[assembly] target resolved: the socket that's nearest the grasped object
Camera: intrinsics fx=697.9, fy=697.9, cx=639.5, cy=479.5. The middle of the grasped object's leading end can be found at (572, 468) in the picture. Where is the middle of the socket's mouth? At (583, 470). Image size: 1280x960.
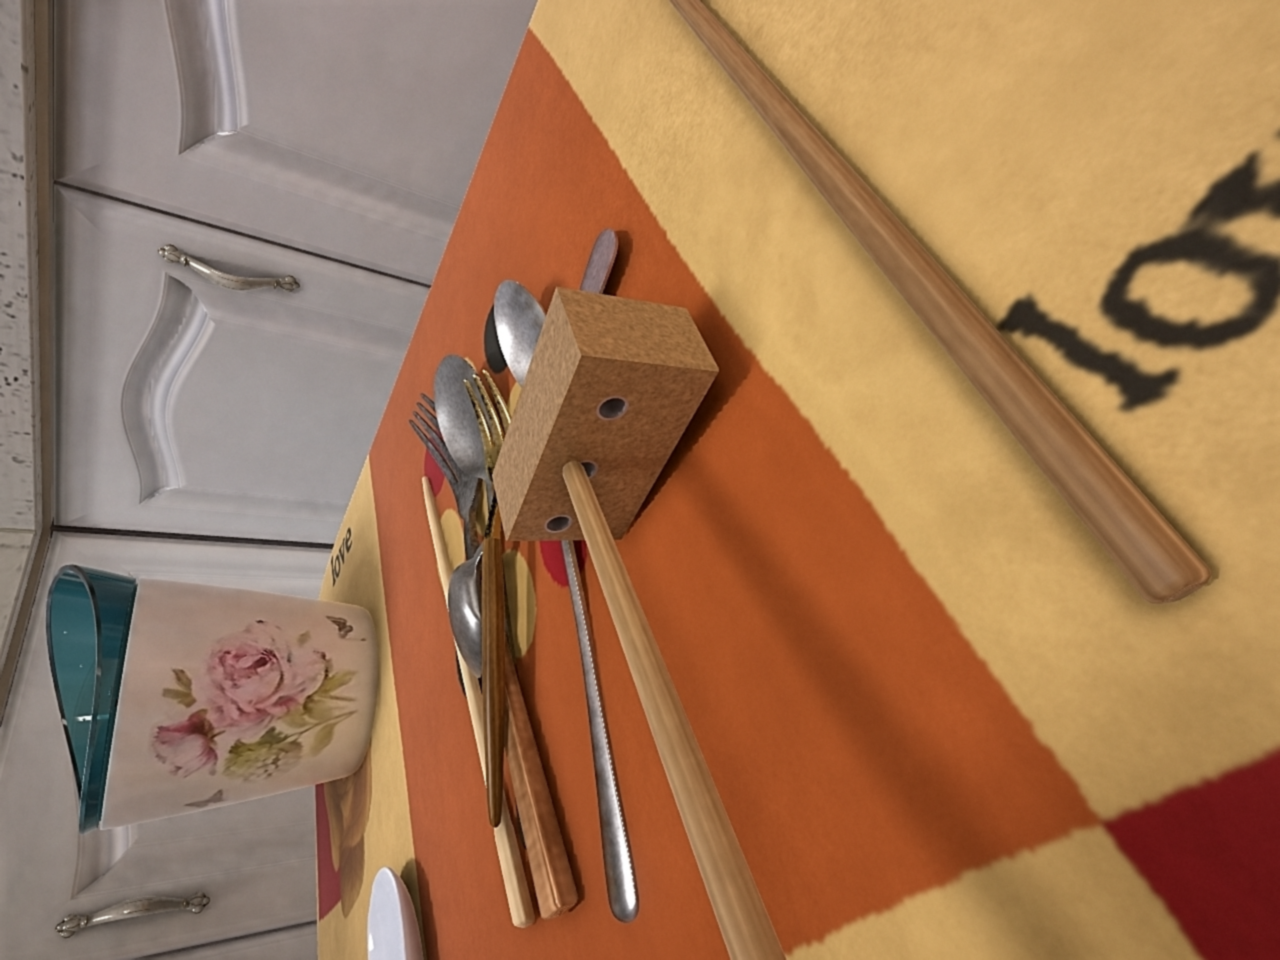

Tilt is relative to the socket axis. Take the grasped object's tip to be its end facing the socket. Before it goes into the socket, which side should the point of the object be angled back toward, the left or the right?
It should be angled back toward the right.
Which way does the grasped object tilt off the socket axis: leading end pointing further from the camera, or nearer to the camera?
further
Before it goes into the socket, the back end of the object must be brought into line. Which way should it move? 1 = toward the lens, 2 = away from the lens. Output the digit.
2
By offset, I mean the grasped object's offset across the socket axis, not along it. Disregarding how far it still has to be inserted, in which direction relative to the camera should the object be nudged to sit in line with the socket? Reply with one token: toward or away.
away
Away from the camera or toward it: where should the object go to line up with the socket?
Away from it
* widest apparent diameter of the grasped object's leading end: 22 px
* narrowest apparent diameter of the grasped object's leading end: 17 px
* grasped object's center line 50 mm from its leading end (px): (633, 630)
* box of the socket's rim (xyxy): [570, 462, 595, 479]
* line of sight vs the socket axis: 51 degrees
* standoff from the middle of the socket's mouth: 0.06 cm
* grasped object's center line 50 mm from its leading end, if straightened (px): (631, 660)
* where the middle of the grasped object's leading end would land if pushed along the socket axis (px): (571, 466)
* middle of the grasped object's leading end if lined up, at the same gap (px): (583, 472)
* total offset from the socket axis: 0.38 cm
